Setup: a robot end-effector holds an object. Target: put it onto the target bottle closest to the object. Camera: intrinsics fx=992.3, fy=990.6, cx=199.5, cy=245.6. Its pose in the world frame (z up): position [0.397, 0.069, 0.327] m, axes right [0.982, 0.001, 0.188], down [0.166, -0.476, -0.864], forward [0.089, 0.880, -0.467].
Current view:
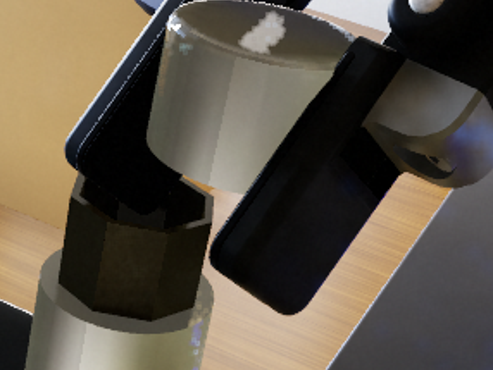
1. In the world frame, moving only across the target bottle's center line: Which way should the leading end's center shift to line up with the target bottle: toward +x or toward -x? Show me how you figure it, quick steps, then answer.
Move to the right ≈ -14.3 mm, along [1.00, -0.08, 0.00]
Move further from the camera ≈ 6.2 mm, along [0.08, 1.00, 0.00]
x: -14.3 × 1.0 + 6.2 × 0.08 = -13.8 mm
Final answer: -x
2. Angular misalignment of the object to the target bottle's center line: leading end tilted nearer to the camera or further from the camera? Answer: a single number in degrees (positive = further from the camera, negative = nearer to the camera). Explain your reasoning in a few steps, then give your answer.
Leading end at (244, 152)
10 mm back along its center line: (257, 91)
If it were straight, that would be at (258, 91)
The difference has a component of 0.2 px nearer to the camera
At about 2.16 px/mm, that's 0.2 / 2.16 = 0.1 mm
Its upper end leans asin(0.1 / 10) = 1° that way, so its leading end points further from the camera
Final answer: 1
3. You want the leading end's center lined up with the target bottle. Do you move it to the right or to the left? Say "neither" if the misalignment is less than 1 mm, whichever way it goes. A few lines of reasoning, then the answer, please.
Leading end at (244, 152), target bottle at (144, 196)
Gap along the axis ≈ 13.9 mm
Pushed straight on, it lands at (226, 230)
Its miss has a component of 87.2 px to the right
Scale that way ≈ 6.09 px/mm
Offset = 87.2 / 6.09 = 14.3 mm
Final answer: left
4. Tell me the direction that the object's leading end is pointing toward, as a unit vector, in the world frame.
[0.01, 0.01, -1.00]
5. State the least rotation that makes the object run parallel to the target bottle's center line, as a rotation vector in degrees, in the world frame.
[-1, 0, 0]
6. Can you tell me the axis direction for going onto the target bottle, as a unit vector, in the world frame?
[0.00, 0.00, -1.00]
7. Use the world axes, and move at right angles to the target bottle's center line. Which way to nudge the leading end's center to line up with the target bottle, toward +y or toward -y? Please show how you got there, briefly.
Move to the right ≈ -14.3 mm, along [1.00, -0.08, 0.00]
Move further from the camera ≈ 6.2 mm, along [0.08, 1.00, 0.00]
y: -14.3 × -0.08 + 6.2 × 1.0 = 7.3 mm
Final answer: +y
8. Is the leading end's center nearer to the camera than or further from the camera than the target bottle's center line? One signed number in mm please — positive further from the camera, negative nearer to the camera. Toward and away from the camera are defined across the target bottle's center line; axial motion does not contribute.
-6.2
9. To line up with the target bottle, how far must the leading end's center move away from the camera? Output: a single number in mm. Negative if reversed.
6.2
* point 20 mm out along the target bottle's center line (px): (164, 83)
